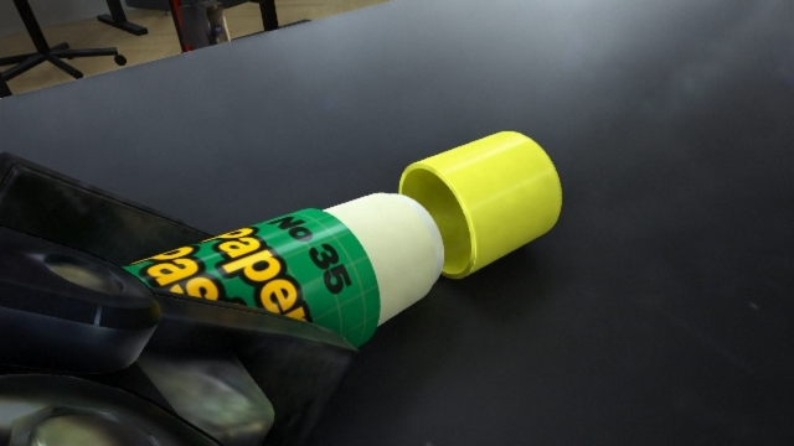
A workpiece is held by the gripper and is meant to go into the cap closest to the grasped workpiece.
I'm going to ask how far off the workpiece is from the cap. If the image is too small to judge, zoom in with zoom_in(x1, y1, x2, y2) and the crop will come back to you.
zoom_in(240, 80, 550, 390)
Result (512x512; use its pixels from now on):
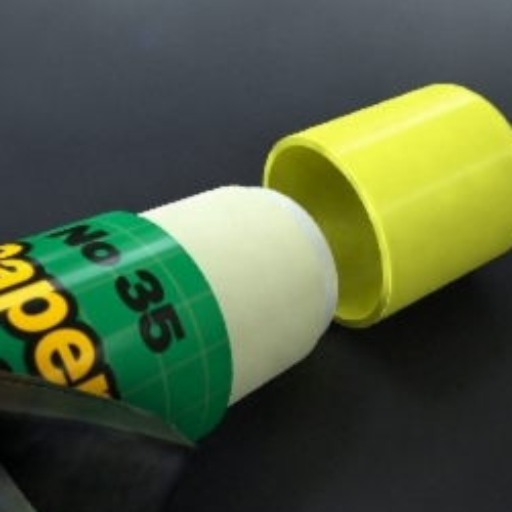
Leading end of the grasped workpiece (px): [270, 268]
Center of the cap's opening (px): [320, 234]
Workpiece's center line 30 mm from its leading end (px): [108, 345]
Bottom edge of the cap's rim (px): [359, 320]
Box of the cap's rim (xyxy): [268, 145, 382, 319]
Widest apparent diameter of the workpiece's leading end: 170 px
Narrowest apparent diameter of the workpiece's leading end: 121 px
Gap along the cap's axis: 9 mm
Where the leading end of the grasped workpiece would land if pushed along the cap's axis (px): [317, 246]
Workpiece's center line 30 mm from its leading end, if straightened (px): [79, 355]

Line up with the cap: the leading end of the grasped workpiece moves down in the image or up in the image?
Up

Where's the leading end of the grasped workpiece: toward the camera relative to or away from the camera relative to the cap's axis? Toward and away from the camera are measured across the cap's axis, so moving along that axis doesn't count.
Away

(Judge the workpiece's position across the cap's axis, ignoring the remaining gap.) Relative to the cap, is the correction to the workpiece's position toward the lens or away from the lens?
Toward the lens

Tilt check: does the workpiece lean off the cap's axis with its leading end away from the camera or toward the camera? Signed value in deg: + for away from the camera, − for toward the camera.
20

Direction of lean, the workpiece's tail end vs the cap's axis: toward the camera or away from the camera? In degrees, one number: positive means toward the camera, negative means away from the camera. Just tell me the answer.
20
